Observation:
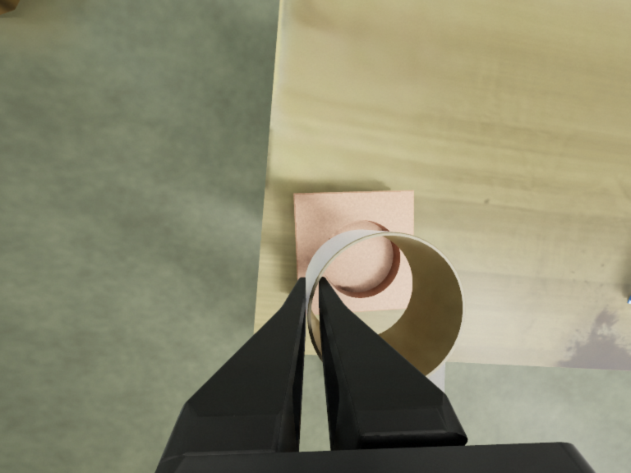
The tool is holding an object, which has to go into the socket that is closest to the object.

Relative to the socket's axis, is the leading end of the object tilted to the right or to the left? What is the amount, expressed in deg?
0°
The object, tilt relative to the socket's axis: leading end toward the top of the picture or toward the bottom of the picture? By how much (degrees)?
down, 2°
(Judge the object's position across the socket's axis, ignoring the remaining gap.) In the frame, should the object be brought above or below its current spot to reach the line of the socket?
Above
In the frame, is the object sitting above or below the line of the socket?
Below
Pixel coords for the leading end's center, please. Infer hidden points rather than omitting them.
(360, 285)
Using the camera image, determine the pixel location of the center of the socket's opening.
(362, 259)
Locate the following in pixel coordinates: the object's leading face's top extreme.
(361, 229)
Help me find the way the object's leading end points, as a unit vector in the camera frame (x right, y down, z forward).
[-0.08, -0.06, 1.00]
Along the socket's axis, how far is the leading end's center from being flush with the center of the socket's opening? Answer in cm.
Can't tell exactly at this size: about 4.80 to 7.20 cm. A closer look would help.
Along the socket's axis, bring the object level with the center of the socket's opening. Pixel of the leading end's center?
(341, 264)
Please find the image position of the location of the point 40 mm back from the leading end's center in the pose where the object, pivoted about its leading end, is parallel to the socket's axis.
(382, 309)
